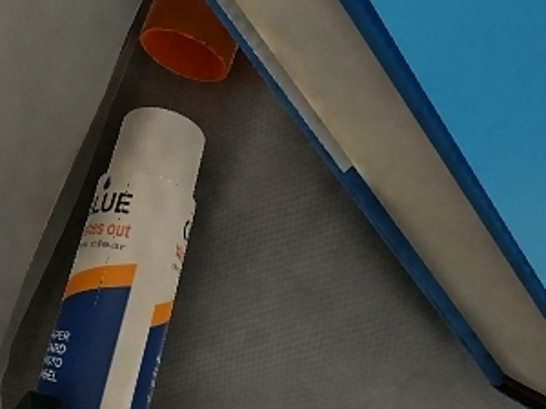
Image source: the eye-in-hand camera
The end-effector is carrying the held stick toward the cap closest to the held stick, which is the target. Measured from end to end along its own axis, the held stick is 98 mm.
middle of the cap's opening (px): (183, 57)
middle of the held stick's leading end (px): (163, 133)
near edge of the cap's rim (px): (190, 37)
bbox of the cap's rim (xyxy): [142, 29, 224, 80]
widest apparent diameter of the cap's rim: 88 px
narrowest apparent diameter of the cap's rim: 37 px
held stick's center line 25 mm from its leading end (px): (142, 214)
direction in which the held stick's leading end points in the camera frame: [0.22, -0.93, 0.29]
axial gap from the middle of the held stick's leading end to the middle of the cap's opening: 22.5 mm
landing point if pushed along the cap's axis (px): (192, 59)

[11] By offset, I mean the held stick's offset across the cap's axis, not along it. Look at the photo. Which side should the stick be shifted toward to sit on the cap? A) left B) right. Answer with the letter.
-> A

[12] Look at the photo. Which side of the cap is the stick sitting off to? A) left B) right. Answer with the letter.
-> B

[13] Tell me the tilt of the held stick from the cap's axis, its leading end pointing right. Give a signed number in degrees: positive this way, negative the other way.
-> -5

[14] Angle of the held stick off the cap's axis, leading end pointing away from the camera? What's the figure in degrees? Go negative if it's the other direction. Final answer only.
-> 17
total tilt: 18°
